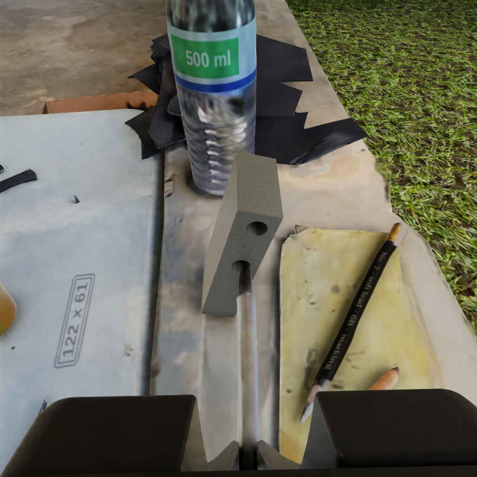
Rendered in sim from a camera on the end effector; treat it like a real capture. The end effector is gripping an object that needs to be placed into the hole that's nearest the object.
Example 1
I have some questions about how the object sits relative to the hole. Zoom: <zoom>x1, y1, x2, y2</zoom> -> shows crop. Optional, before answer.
<zoom>190, 220, 290, 320</zoom>
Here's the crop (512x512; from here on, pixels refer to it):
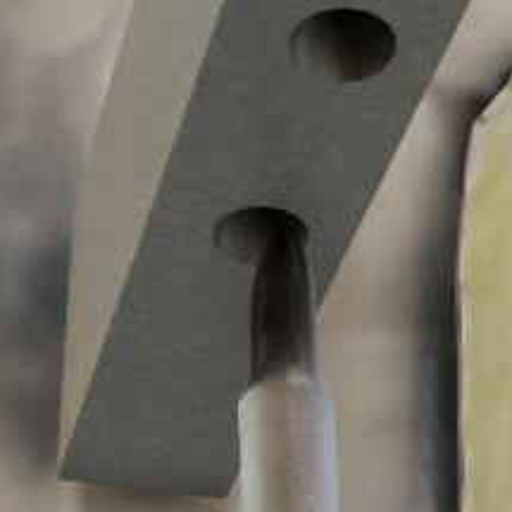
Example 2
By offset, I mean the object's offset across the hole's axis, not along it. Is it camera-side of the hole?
Yes.
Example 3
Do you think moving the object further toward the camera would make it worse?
Yes
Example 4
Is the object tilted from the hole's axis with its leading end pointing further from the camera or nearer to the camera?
Further
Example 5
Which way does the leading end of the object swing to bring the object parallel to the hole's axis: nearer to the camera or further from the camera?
Nearer
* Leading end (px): (285, 237)
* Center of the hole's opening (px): (259, 236)
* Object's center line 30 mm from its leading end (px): (286, 465)
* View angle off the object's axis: 50 deg
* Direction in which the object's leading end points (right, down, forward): [0.01, -0.71, 0.70]
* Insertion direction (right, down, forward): [-0.01, -0.76, 0.66]
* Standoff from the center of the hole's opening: 2 mm
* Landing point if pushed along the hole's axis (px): (285, 225)
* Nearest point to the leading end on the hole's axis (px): (259, 249)
